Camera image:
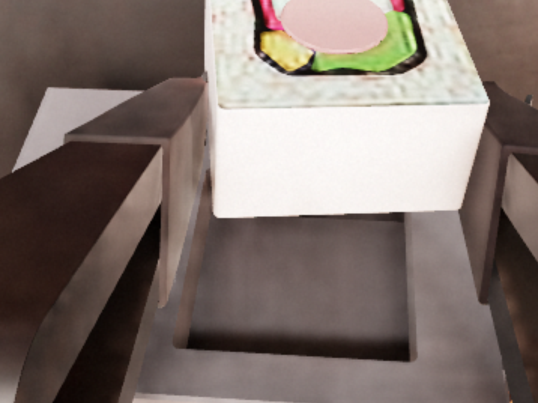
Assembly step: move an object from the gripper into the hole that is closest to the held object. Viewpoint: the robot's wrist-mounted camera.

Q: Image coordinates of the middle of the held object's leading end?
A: (322, 128)
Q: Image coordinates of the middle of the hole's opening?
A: (300, 254)
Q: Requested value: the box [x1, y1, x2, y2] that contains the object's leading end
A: [204, 54, 462, 221]
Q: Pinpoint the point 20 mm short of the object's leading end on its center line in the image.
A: (334, 29)
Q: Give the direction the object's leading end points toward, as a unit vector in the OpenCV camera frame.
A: [-0.06, 0.79, 0.61]
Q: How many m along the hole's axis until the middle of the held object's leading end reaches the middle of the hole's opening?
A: 0.0259 m
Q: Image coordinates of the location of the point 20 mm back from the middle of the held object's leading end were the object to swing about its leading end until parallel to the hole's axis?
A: (323, 29)
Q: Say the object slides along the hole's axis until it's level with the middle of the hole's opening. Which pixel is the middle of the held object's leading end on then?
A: (320, 234)
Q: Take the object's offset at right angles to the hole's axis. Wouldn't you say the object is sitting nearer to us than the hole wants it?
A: No
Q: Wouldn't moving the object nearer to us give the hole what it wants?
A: Yes
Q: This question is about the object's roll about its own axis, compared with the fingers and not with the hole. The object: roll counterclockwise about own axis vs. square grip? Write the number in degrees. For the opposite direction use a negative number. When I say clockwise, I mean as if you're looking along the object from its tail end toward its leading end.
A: 9
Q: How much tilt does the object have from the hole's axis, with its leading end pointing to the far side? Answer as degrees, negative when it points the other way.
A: -1
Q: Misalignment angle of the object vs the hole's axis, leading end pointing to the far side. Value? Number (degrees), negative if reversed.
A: -1
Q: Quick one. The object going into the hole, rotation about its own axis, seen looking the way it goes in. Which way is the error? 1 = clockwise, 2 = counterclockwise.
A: 2
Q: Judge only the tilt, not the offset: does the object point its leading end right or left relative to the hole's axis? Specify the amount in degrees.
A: left, 5°
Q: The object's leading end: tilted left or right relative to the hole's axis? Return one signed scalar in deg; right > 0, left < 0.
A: -5
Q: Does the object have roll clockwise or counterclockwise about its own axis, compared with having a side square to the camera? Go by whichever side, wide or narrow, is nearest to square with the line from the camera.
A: counterclockwise
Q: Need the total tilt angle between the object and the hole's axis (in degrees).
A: 5°
